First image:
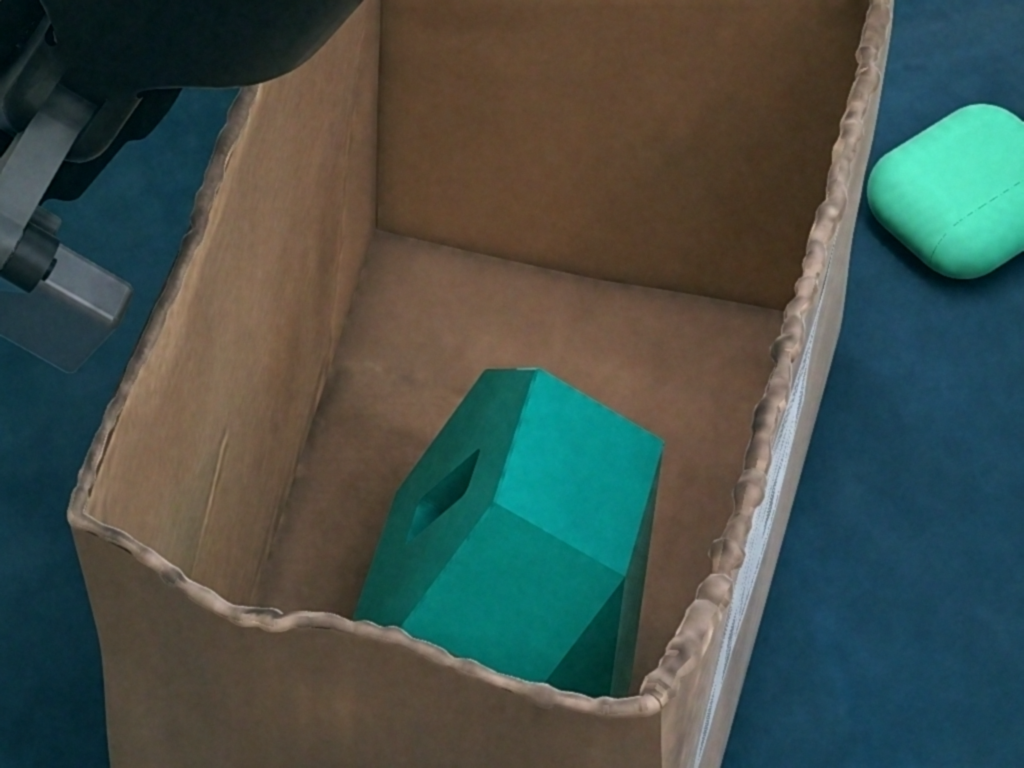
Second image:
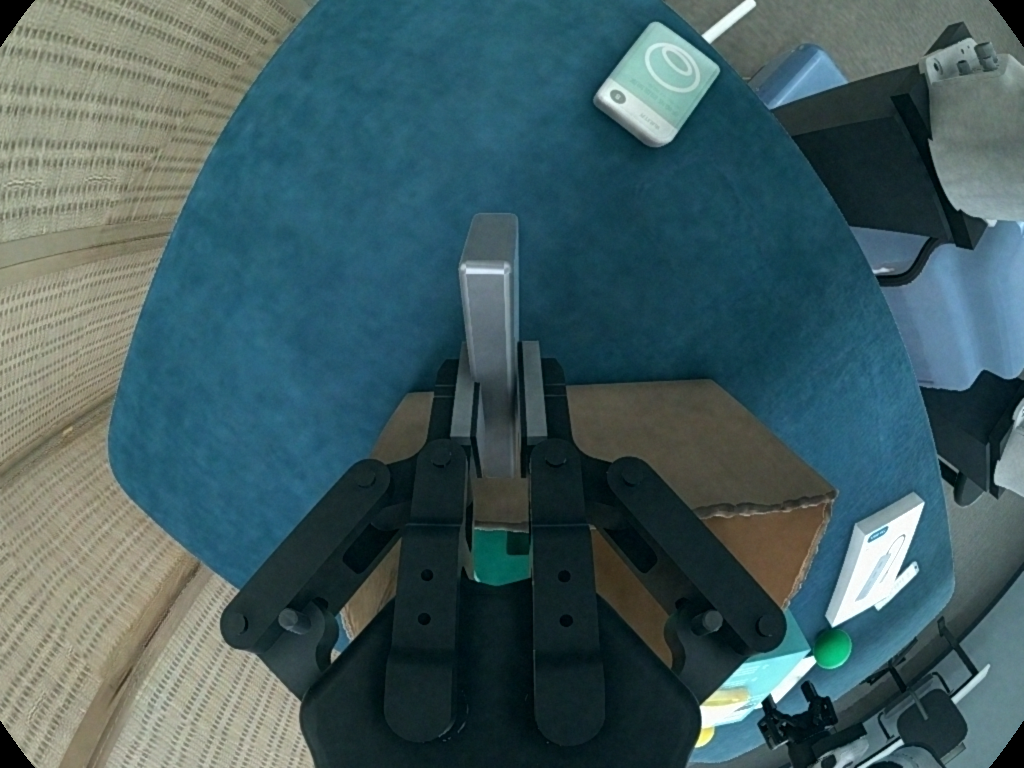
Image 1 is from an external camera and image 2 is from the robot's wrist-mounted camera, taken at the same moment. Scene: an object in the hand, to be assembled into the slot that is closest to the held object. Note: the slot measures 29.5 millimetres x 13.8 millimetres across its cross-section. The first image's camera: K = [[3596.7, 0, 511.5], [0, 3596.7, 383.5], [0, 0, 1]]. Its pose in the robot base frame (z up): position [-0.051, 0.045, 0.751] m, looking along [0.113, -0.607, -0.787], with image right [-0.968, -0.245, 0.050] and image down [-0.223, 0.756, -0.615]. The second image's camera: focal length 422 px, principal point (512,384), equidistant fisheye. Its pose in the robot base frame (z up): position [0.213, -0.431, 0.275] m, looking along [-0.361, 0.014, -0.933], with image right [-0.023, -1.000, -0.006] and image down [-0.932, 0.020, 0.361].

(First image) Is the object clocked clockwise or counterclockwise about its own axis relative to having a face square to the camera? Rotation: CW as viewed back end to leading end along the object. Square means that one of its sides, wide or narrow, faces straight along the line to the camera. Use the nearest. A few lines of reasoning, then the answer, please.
Across its leading end, its midline runs from (95,353) to (114,311)
Square to the camera, that would run from (91,356) to (118,309)
So it's rolled about 33° counterclockwise
So: counterclockwise

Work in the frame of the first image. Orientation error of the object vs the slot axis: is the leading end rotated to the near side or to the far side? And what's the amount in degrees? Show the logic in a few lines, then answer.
Leading end at (105,332)
10 mm back along its center line: (65,310)
If it were straight, that would be at (65,310)
The difference has a component of 0.1 px to the far side
At about 0.7 px/mm, that's 0.1 / 0.7 = 0.1 mm
Its back end leans asin(0.1 / 10) = 1° that way, so its leading end points to the near side
So: near side, 1°

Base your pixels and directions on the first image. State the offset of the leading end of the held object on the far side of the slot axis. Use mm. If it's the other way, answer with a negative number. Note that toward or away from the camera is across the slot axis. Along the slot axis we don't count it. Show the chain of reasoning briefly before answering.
The first image: leading end at (105,332), slot at (442,496)
The second image: leading end at (502,449), slot at (518,530)
Let g be the gap along the axis, d the offset away from the first image's camera, and s the offset downward in the first image
s ≈ 5.4 mm
In the first image it looks 82.8 mm out along the axis: 0.96 g + 0.27 d = 82.8
In the second image it looks 32.7 mm out along the axis: 0.36 g + 0.74 d + 0.57 s = 32.7
Solving: g = 86.9 mm, d = -2.2 mm
So: -2.2

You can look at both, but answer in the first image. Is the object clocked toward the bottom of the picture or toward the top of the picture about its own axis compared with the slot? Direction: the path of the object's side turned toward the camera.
down

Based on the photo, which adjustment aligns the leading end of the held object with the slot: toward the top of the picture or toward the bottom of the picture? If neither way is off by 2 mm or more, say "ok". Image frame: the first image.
up

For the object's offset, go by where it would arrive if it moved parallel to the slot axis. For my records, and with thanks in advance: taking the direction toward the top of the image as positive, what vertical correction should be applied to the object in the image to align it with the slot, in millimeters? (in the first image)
+5.4 mm
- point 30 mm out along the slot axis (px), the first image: (331,433)
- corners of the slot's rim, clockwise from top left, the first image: (419,499), (481,445), (466,493), (403,546)
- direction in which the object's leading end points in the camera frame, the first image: [0.83, 0.49, 0.26]
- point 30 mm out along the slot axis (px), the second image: (517,510)
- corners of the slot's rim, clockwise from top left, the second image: (506,508), (529,507), (530,554), (506,555)
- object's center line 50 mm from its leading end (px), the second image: (497,362)
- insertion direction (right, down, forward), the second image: [0.02, 0.66, 0.76]
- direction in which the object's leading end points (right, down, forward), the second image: [0.01, 0.66, 0.75]
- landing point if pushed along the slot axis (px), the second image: (508,528)
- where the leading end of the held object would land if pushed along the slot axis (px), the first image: (432,518)
